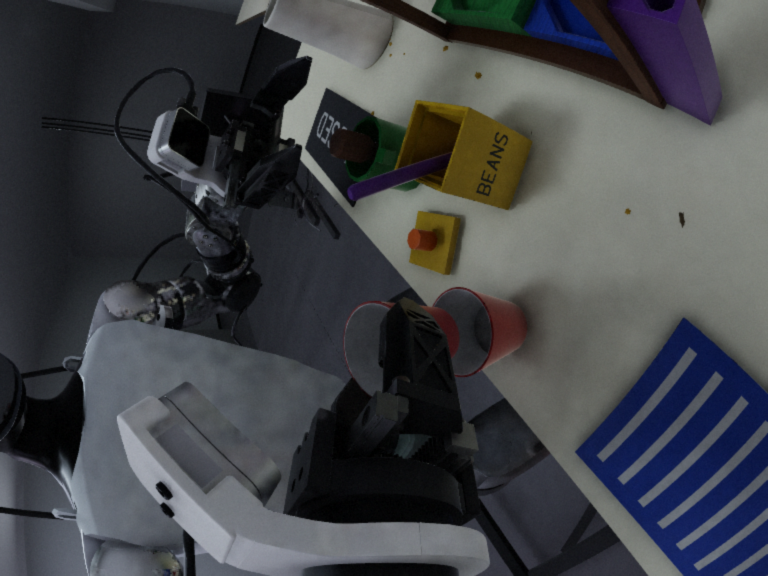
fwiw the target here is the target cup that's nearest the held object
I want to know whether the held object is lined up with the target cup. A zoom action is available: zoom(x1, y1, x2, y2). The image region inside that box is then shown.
zoom(300, 220, 510, 430)
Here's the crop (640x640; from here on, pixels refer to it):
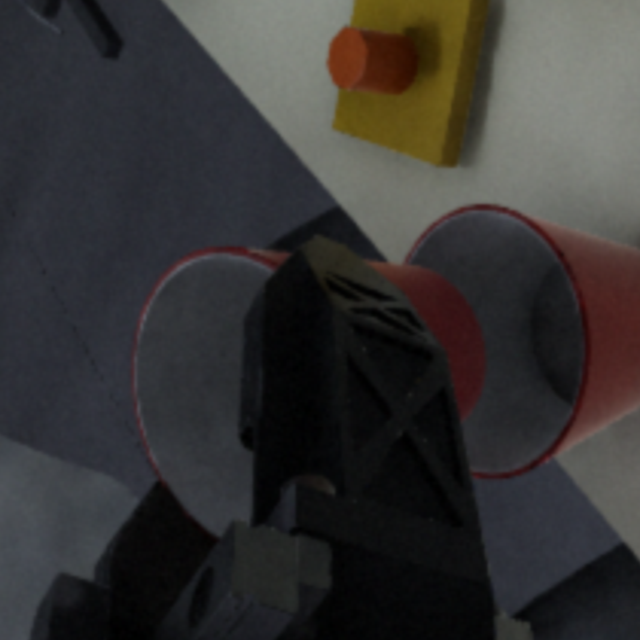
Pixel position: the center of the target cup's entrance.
(480, 342)
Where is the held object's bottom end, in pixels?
(412, 351)
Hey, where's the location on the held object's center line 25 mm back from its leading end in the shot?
(331, 377)
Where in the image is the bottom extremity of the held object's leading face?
(427, 438)
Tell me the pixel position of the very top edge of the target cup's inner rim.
(466, 214)
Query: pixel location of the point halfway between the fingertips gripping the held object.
(261, 371)
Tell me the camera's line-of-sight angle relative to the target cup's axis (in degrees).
44
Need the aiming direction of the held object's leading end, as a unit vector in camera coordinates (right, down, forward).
[0.69, -0.09, 0.71]
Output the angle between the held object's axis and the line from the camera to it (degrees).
38
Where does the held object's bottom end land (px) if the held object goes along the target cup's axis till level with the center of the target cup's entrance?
(435, 349)
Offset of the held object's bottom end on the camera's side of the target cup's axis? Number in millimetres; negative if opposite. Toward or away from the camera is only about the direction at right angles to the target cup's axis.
-12.6
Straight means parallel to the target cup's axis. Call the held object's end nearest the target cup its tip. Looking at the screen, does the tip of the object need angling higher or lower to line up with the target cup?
Lower
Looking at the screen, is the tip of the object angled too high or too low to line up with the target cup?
Too high
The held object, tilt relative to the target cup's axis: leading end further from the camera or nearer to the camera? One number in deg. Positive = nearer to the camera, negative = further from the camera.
-10
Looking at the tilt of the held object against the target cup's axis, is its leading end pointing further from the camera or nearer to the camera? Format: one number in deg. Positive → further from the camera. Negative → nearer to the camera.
10
